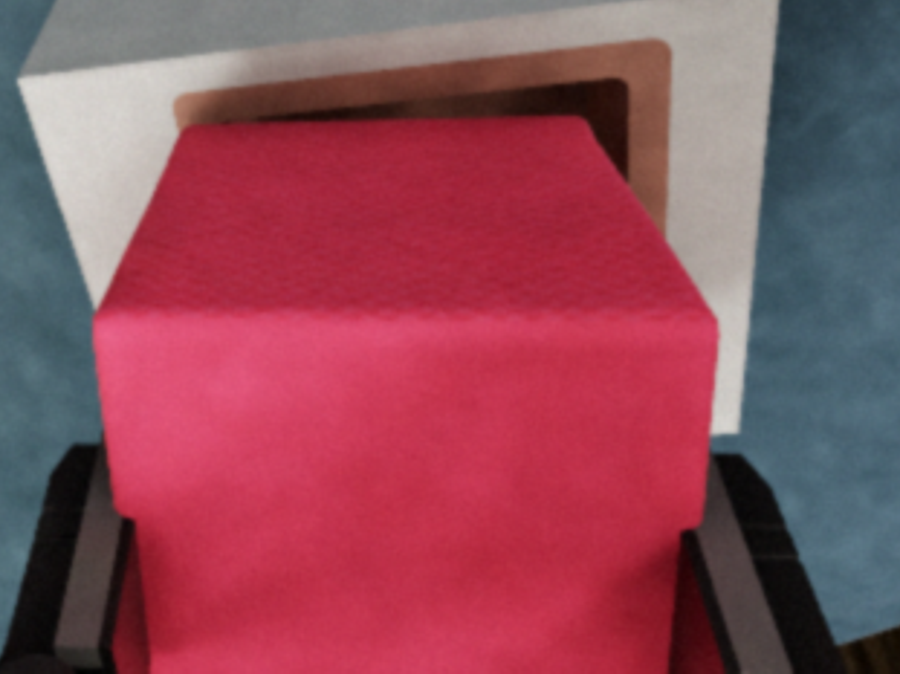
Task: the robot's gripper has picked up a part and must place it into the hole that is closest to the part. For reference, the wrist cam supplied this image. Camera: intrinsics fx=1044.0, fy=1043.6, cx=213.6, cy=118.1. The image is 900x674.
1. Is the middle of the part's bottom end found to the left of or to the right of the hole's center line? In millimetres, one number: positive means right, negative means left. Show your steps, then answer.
Leading end at [381, 295], hole at [431, 258]
Gap along the axis ≈ 9.4 mm
Pushed straight in, it lands at [379, 261]
Its miss has a component of 52.5 px left
Scale that way ≈ 5.29 px/mm
Offset = 52.5 / 5.29 = 9.9 mm
=> -9.9
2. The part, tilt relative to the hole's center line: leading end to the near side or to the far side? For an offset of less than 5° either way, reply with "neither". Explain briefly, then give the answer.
Leading end at [381, 295]
50 mm back along its center line: [393, 467]
If it were straight, that would be at [393, 529]
The difference has a component of 53.8 px to the near side
At about 4.58 px/mm, that's 53.8 / 4.58 = 11.7 mm
Its tail end leans asin(11.7 / 50) = 14° that way, so its leading end points to the far side
=> Far side
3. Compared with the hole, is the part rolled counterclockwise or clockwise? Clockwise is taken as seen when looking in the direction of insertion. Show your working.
Across its leading end, its midline runs from [195, 295] to [575, 294]
Matched to the hole, that would run from [197, 312] to [575, 276]
So it's rolled about 6° clockwise
=> Clockwise
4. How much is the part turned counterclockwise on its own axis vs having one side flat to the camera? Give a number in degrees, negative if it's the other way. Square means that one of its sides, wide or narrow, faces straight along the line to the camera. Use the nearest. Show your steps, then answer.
Across its leading end, its midline runs from [195, 295] to [575, 294]
Square to the camera, that would run from [196, 303] to [576, 286]
So it's rolled about 3° clockwise
=> -3
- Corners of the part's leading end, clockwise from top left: [181, 122], [585, 112], [567, 456], [207, 450]
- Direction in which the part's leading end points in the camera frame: [0.12, -0.32, 0.94]
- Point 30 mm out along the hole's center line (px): [445, 375]
